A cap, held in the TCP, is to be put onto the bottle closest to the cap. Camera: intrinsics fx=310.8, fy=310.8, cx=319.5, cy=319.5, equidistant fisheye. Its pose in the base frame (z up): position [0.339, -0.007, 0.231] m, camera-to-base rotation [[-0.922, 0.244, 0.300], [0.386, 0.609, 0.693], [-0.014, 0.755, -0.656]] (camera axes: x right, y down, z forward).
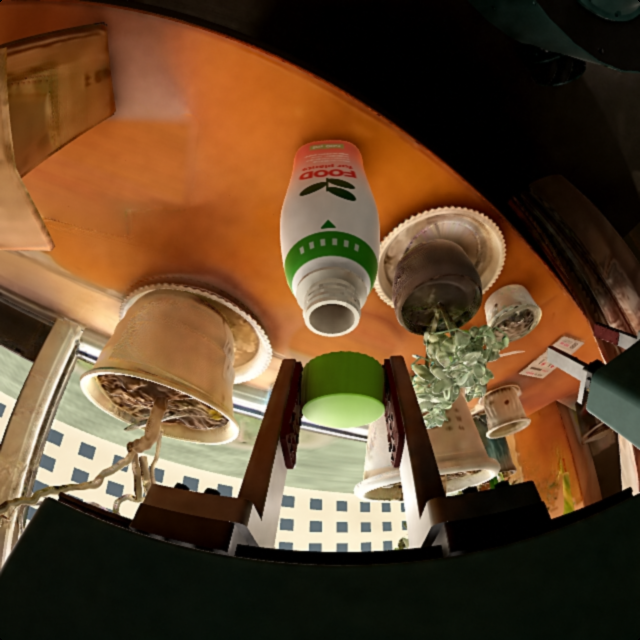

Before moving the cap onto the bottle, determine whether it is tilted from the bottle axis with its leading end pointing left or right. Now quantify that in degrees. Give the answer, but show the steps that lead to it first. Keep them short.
Leading end at [342, 375]
10 mm back along its center line: [343, 398]
If it were straight, that would be at [343, 398]
The difference has a component of 0.2 px left
At about 2.72 px/mm, that's 0.2 / 2.72 = 0.1 mm
Its tail end leans asin(0.1 / 10) = 1° that way, so its leading end points right
Answer: 1° right

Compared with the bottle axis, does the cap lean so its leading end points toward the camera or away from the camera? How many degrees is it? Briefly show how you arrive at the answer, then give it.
If it were straight, the cap would be seen about 59° from end-on
It's seen about 58° from end-on
Its tail end leans 59 - 58 = 1° toward the camera, so its leading end points away from the camera
Answer: 1° away

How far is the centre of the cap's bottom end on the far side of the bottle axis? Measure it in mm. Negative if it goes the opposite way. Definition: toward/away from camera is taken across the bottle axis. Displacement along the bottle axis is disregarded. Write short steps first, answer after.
Leading end at [342, 375], bottle at [331, 319]
Gap along the axis ≈ 29.9 mm
Pushed straight on, it lands at [340, 316]
Its miss has a component of 2.5 px toward the camera
Scale that way ≈ 1.48 px/mm
Offset = 2.5 / 1.48 = 1.7 mm
Answer: -1.7

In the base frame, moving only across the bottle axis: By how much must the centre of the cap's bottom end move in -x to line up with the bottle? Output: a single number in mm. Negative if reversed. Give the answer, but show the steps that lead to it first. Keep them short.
Move right ≈ -3.9 mm, along [-0.94, 0.33, 0.00]
Move away from the camera ≈ 1.7 mm, along [0.33, 0.94, 0.00]
x: -3.9 × -0.94 + 1.7 × 0.33 = 4.2 mm
Answer: -4.2

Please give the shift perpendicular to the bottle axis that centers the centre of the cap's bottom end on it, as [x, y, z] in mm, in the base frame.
[4.3, 0.3, 0.0]

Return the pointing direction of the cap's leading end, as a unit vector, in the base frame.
[0.00, 0.02, -1.00]

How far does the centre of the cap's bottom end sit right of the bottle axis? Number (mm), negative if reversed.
3.9
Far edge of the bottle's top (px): [332, 336]
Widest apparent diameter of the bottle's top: 55 px
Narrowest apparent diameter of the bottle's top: 36 px
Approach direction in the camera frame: [0.01, -0.75, 0.66]
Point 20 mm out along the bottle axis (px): [332, 356]
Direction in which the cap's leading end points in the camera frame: [0.02, -0.74, 0.67]
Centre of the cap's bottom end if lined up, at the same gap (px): [332, 377]
